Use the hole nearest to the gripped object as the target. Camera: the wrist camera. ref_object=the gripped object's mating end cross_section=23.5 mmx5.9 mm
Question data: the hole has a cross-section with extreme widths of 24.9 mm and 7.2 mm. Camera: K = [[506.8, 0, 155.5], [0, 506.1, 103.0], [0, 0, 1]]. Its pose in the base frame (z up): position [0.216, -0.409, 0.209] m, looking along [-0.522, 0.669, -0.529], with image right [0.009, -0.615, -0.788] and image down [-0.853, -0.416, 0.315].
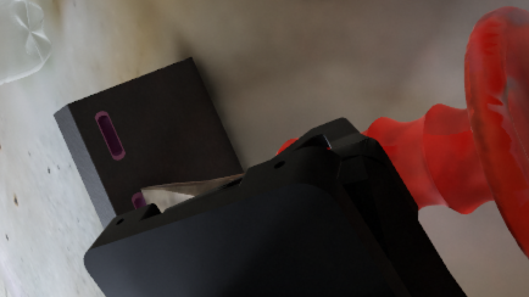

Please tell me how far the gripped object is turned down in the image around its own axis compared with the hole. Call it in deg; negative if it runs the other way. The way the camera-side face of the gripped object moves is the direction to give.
-1
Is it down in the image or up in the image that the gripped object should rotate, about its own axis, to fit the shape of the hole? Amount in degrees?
Down, 1°
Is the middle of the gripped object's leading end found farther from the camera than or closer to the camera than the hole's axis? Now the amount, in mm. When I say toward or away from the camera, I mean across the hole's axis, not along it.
Closer, 0.6 mm
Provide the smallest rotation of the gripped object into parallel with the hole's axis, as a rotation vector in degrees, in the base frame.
[-5, -4, 2]
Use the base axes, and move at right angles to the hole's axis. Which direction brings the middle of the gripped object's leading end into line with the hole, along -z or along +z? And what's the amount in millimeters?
+z, 1.1 mm
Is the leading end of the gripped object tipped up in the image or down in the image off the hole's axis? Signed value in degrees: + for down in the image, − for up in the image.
1
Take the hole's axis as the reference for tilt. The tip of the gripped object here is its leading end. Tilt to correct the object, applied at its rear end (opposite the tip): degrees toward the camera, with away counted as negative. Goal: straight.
7°
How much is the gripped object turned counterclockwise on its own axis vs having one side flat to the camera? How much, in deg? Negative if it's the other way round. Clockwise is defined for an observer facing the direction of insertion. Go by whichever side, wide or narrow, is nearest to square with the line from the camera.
17
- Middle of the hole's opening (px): (146, 217)
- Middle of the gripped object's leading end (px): (148, 207)
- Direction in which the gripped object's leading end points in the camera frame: [-0.58, 0.25, 0.78]
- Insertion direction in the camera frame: [-0.47, 0.24, 0.85]
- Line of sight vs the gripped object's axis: 35°
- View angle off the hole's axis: 27°
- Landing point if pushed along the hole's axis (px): (144, 208)
